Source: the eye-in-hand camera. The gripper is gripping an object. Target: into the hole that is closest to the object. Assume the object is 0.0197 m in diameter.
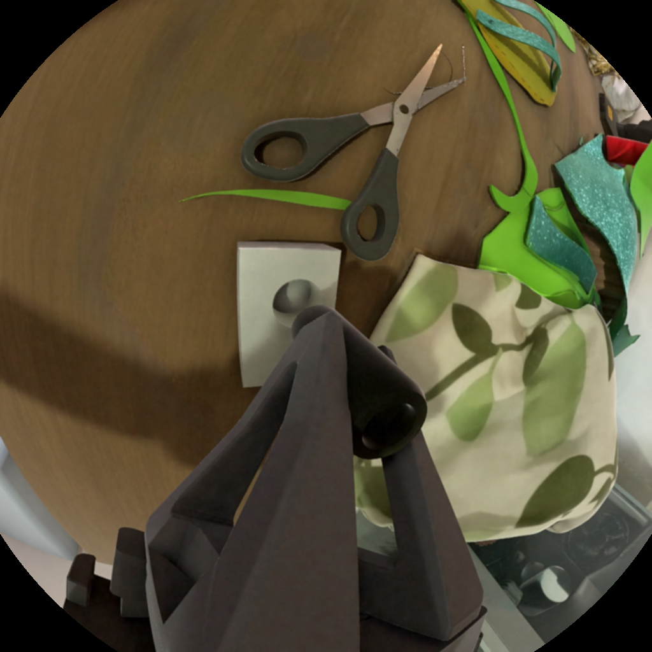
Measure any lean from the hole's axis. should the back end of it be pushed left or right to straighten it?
right
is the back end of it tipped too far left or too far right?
left
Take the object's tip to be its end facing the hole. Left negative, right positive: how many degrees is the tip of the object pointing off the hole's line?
2°
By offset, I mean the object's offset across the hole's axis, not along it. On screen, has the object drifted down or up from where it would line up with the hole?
Down
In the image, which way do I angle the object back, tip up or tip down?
Tip up
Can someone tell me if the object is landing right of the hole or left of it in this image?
It's landing right of it.
